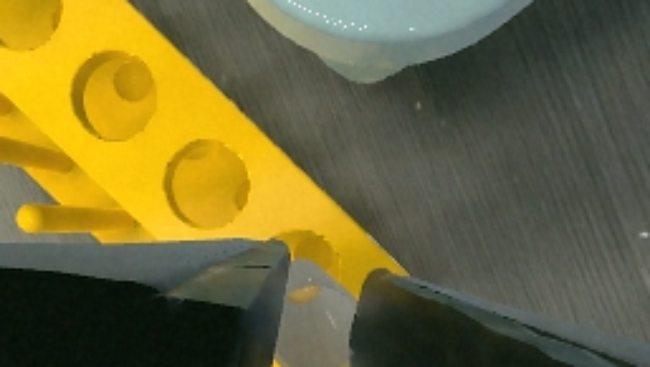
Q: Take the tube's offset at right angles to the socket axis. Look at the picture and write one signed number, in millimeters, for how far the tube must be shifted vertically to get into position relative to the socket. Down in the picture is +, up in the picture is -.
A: -1.7 mm

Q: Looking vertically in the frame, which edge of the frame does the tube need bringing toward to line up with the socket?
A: The top edge

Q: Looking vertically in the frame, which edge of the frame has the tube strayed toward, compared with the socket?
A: The bottom edge

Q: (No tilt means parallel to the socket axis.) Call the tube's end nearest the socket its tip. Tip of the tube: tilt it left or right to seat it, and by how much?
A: Right by 5°

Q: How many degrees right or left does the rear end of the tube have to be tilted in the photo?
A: 5° left.

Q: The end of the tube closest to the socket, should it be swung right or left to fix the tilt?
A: It should be swung right.
